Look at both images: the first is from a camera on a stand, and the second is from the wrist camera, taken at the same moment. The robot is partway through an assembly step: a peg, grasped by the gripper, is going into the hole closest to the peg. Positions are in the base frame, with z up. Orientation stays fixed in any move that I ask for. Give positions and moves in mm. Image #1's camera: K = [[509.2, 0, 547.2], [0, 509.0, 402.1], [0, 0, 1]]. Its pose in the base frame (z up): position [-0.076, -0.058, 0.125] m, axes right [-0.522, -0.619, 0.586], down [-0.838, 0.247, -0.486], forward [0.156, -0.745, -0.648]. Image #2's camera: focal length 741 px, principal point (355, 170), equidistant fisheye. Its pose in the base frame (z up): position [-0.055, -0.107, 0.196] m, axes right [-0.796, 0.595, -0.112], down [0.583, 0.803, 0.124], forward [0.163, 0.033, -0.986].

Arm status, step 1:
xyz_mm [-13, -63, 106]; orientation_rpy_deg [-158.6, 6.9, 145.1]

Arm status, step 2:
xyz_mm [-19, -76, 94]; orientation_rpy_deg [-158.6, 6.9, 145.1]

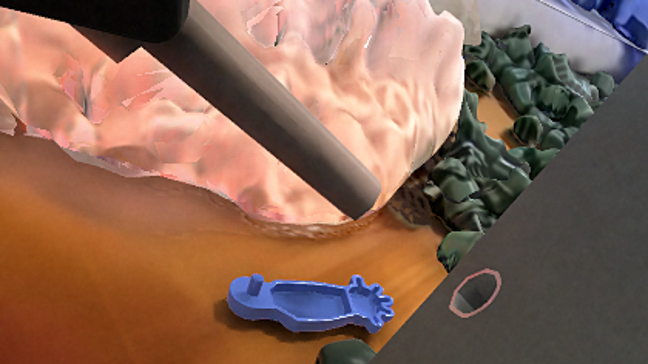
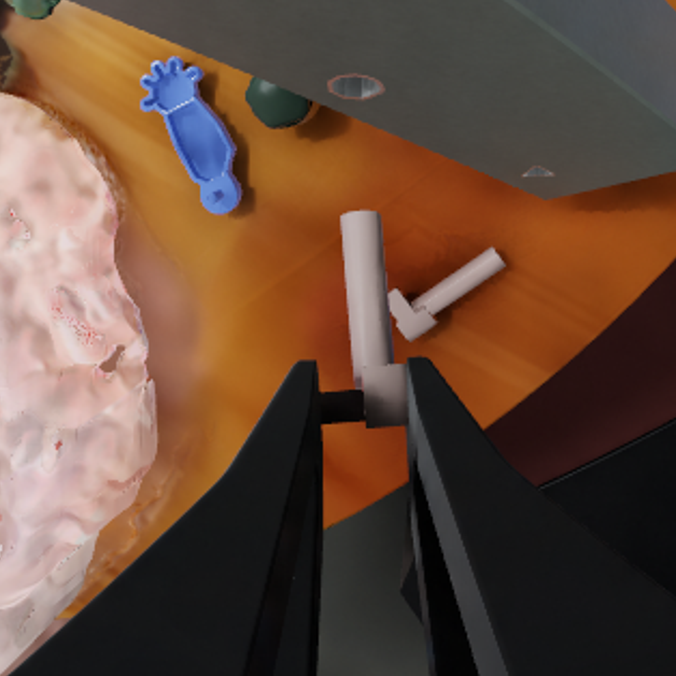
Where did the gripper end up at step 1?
[-13, -63, 106]
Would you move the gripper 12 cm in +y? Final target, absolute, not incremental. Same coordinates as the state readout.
[-19, 44, 94]
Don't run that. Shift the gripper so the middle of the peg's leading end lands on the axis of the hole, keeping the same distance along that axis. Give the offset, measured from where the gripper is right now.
[1, -2, 2]
